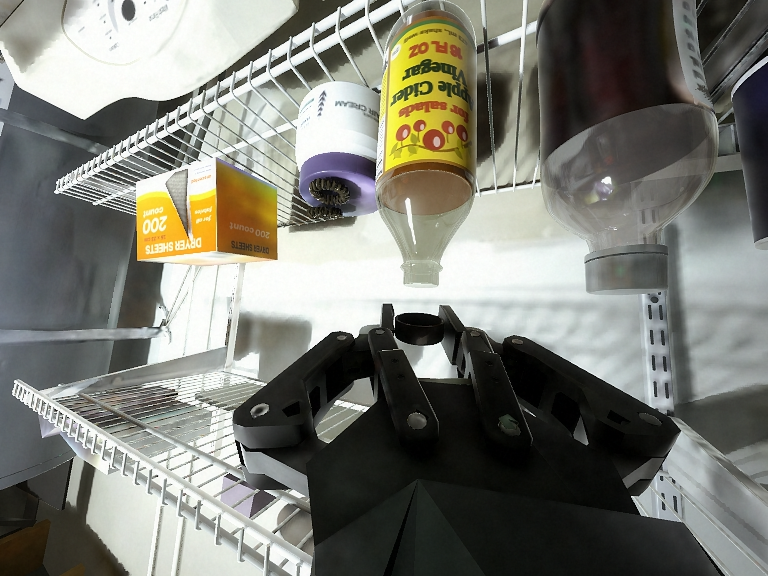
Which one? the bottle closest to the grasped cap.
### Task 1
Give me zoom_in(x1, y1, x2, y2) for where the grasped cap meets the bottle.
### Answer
zoom_in(370, 260, 470, 360)
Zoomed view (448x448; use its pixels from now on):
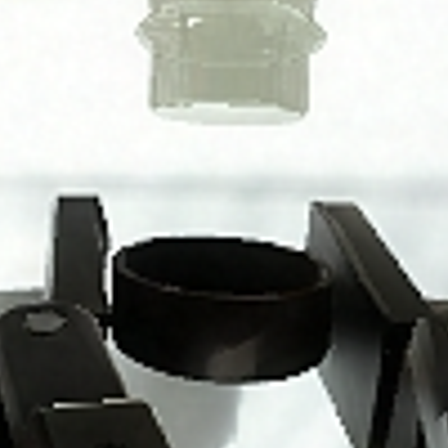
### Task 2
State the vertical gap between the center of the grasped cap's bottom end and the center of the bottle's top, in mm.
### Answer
22 mm
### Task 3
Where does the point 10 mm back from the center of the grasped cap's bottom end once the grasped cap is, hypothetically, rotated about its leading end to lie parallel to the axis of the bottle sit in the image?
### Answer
[218, 338]
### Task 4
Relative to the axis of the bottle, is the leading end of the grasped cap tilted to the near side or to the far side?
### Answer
Near side
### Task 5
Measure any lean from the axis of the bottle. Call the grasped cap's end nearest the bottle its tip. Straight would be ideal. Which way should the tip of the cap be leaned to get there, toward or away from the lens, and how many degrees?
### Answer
Away from the lens, 17°
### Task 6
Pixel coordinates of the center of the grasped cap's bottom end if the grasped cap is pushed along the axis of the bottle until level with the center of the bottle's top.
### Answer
[228, 100]
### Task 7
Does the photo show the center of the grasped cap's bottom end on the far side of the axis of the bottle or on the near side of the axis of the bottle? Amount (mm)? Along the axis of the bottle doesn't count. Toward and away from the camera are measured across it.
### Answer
Hard to tell from this view: probably between 35 mm to the near side and 14 mm to the near side. I'd look again from closer, or from another side.
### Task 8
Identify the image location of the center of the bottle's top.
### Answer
[226, 116]
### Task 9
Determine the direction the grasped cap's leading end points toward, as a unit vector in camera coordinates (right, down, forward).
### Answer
[0.03, -0.99, -0.16]
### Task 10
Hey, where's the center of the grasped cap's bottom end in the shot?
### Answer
[221, 263]
